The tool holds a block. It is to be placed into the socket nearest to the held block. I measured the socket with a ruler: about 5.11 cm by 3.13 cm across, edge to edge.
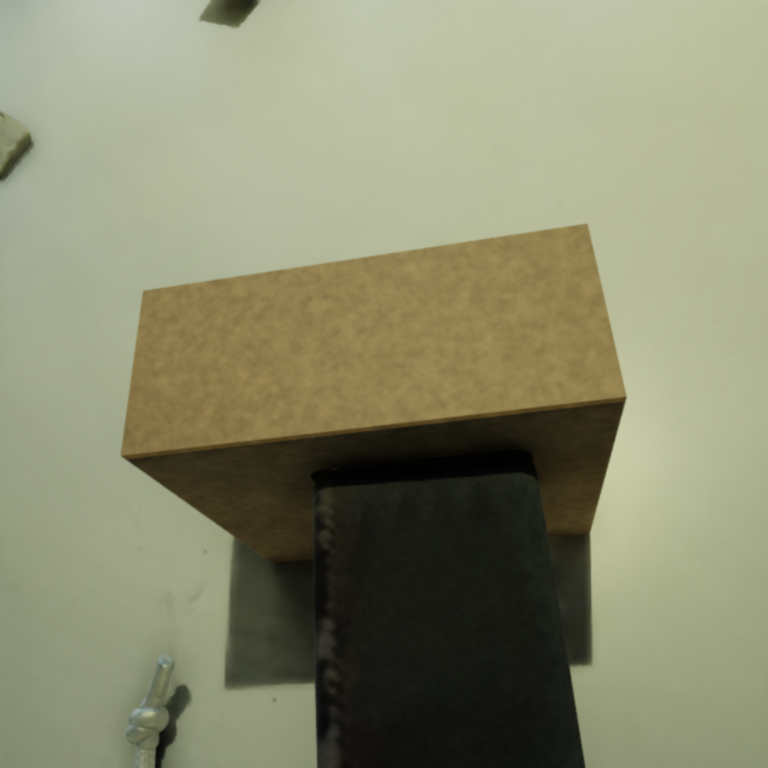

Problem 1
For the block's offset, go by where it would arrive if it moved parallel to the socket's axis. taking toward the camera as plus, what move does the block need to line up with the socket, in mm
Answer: -3.7 mm
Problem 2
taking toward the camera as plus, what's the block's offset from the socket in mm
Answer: +3.7 mm
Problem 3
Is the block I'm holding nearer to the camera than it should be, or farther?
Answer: It's nearer than it should be.
